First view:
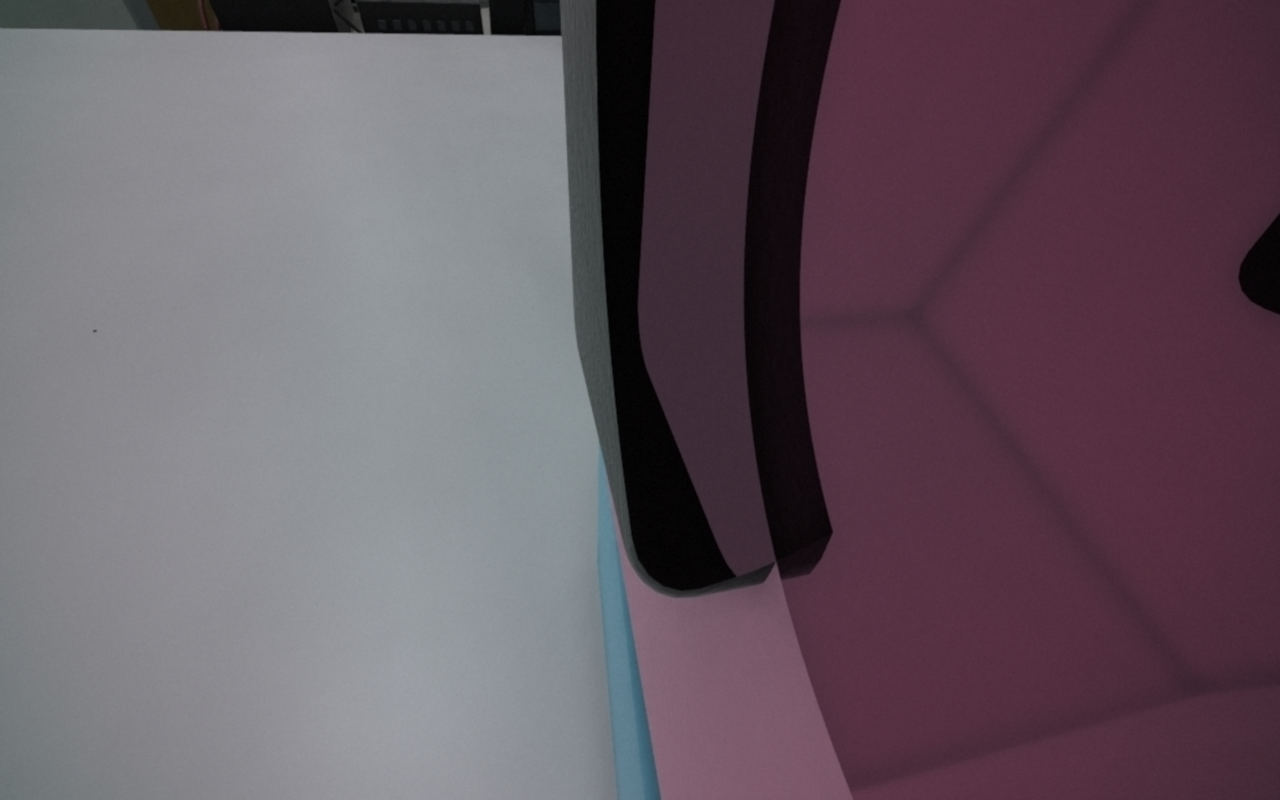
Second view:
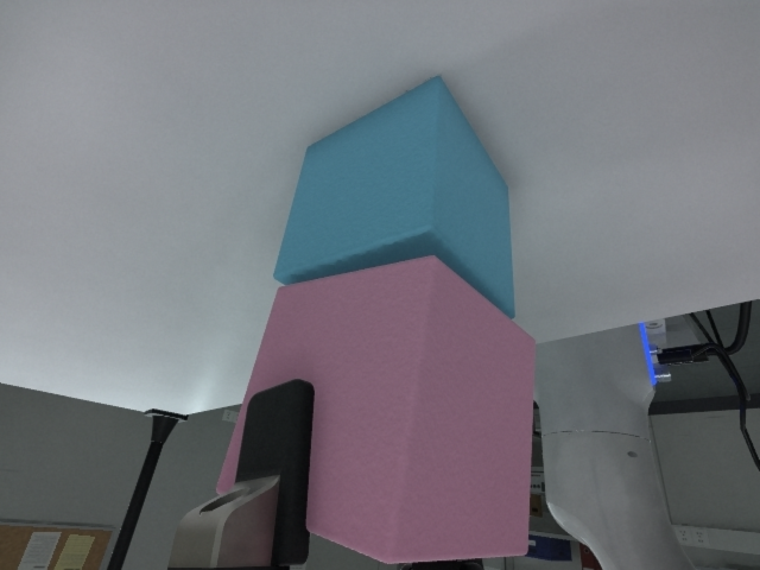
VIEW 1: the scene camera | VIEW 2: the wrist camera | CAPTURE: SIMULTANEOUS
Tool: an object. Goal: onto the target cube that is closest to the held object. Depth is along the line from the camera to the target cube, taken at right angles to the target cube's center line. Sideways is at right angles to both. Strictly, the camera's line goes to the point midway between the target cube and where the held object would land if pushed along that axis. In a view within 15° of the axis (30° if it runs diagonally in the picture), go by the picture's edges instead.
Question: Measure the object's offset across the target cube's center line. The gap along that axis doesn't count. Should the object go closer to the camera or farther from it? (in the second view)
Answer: Farther

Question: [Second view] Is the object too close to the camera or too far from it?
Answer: Too close

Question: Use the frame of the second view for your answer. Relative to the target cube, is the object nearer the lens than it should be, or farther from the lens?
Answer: Nearer

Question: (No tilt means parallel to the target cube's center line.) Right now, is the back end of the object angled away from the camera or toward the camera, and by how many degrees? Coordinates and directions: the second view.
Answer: Away from the camera, 5.1 degrees

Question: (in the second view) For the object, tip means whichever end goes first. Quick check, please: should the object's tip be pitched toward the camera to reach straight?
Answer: No

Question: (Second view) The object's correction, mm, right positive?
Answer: -3.7 mm

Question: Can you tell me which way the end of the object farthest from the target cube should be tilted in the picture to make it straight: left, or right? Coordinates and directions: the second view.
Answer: Right

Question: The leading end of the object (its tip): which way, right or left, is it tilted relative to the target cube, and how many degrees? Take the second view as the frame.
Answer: Right, 4.6°

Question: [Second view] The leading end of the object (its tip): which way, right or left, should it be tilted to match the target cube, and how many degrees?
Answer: Left, 4.6°

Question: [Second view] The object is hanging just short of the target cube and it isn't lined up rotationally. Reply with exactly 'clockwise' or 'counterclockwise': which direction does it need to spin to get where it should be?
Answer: clockwise

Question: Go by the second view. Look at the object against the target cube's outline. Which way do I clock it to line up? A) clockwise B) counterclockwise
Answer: A
